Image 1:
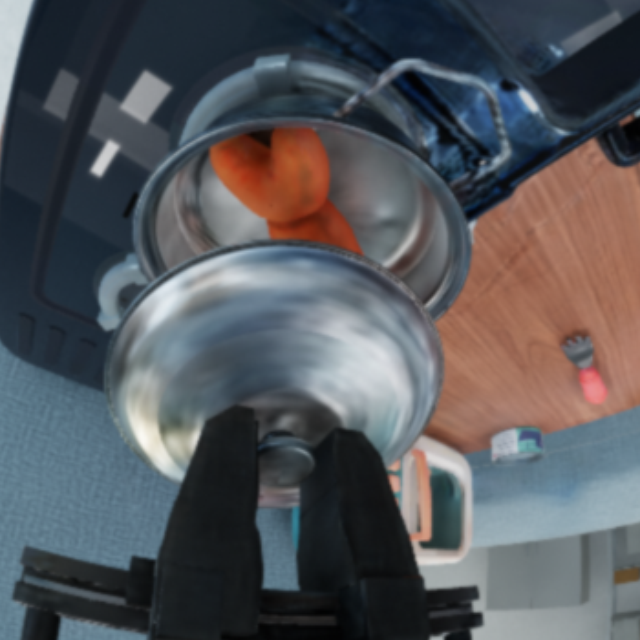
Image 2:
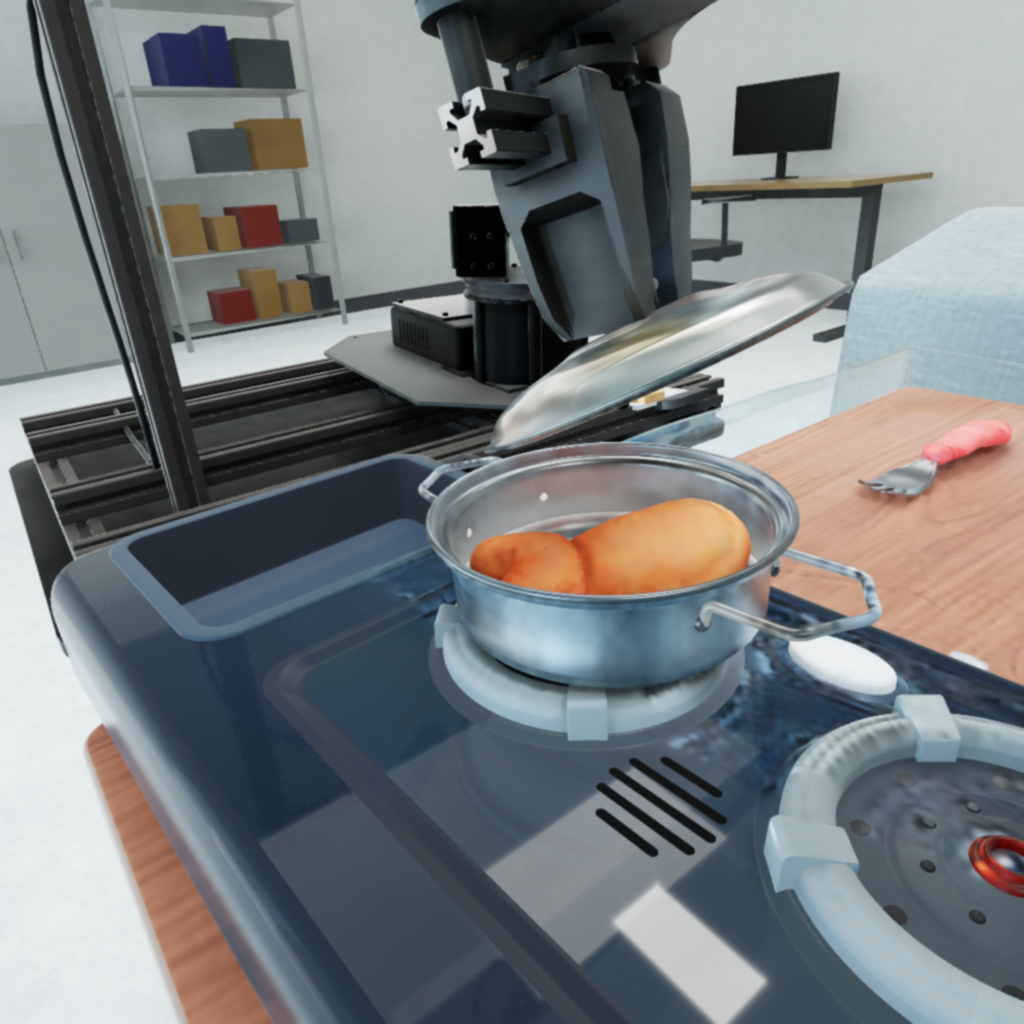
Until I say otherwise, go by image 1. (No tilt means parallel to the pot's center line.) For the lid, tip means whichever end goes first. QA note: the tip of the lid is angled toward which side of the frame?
Left
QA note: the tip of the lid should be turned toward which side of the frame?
Right
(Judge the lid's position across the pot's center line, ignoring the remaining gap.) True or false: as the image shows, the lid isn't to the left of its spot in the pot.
False
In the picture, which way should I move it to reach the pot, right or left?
right
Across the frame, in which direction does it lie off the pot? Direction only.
left
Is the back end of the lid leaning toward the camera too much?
Yes
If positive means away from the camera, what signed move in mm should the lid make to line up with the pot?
-13.7 mm
